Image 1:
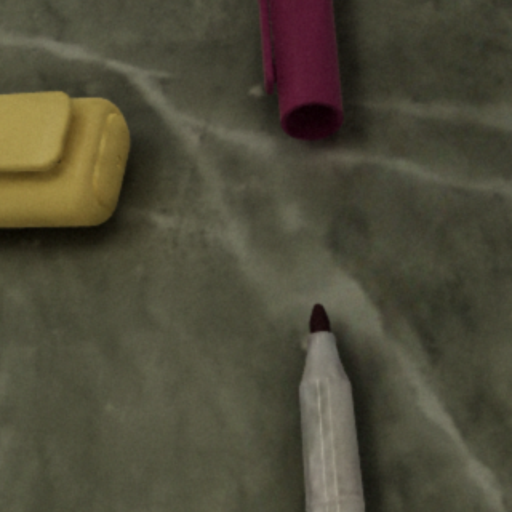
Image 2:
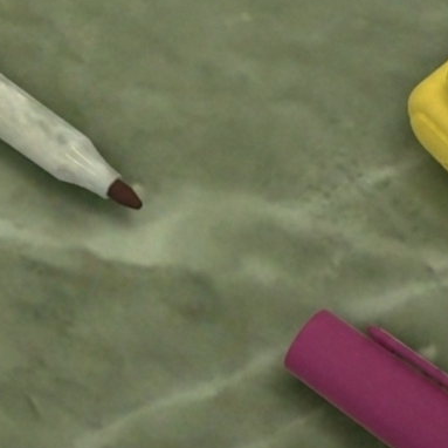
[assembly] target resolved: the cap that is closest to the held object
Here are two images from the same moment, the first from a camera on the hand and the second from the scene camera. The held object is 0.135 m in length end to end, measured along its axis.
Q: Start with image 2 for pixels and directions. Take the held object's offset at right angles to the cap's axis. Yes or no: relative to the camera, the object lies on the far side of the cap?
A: Yes

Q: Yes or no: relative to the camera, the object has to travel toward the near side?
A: Yes

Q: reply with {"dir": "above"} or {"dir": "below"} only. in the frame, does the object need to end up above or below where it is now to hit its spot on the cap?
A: {"dir": "below"}

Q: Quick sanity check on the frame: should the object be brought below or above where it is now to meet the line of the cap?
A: Below

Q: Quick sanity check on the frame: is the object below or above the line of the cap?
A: Above
